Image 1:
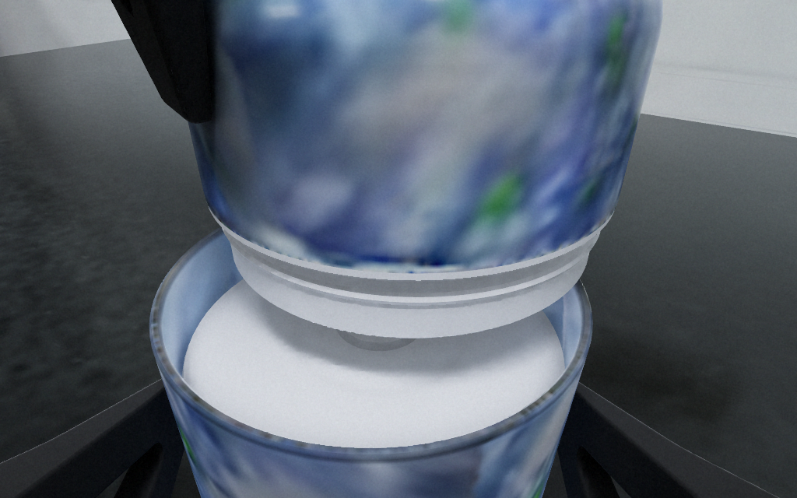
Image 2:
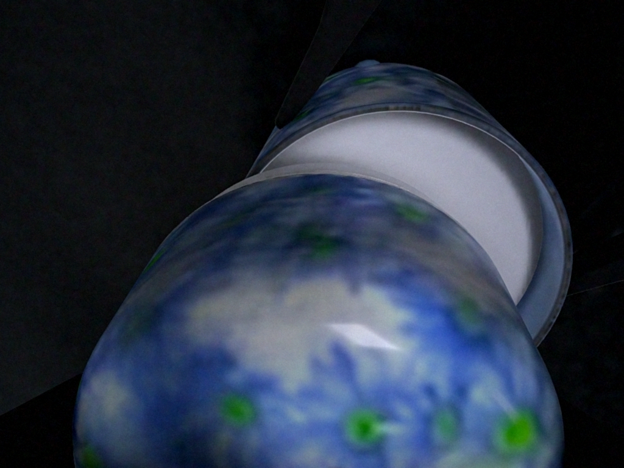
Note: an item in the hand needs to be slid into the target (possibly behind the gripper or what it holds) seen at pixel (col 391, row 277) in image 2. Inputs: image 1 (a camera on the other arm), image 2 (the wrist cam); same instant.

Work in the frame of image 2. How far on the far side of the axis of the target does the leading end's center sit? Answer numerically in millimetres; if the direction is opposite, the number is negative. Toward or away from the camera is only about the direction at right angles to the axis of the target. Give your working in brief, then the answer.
Image 2: leading end at [322, 313], target at [391, 277]
Image 1: leading end at [409, 225], target at [375, 276]
Let g be the gap along the axis, d the offset away from image 2's camera, and s the offset to the right in image 2
s ≈ -17.5 mm
In image 2 it looks 7.3 mm out along the axis: 0.5 g + 0.86 d + 0.11 s = 7.3
In image 1 it looks 12.2 mm out along the axis: 0.82 g + 0.45 d - 0.35 s = 12.2
Solving: g = 2.2 mm, d = 9.4 mm
=> 9.4
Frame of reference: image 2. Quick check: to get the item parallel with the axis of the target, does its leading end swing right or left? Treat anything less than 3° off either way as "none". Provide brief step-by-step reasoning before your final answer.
Leading end at [322, 313]
30 mm back along its center line: [318, 394]
If it were straight, that would be at [315, 392]
The difference has a component of 2.8 px right
At about 4.75 px/mm, that's 2.8 / 4.75 = 0.6 mm
Its back end leans asin(0.6 / 30) = 1° that way, so its leading end points left
=> none
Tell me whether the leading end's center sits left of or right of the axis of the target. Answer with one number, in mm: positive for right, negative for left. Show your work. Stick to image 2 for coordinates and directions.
Leading end at [322, 313], target at [391, 277]
Gap along the axis ≈ 2.5 mm
Pushed straight in, it lands at [323, 308]
Its miss has a component of 68.2 px left
Scale that way ≈ 3.9 px/mm
Offset = 68.2 / 3.9 = 17.5 mm
=> -17.5
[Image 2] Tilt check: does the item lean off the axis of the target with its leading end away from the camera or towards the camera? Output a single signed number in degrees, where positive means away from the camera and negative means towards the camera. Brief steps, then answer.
Leading end at [322, 313]
30 mm back along its center line: [318, 394]
If it were straight, that would be at [315, 392]
The difference has a component of 1.5 px away from the camera
At about 3.74 px/mm, that's 1.5 / 3.74 = 0.4 mm
Its back end leans asin(0.4 / 30) = 1° that way, so its leading end points towards the camera
=> -1
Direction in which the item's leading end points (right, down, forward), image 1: [0.00, 0.85, 0.52]
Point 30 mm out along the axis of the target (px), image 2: [399, 350]
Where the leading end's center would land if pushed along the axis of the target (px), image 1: [409, 234]
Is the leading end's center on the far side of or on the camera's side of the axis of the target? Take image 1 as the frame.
Far side
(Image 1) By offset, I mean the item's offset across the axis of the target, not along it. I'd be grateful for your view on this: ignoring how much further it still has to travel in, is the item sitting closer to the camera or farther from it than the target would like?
farther
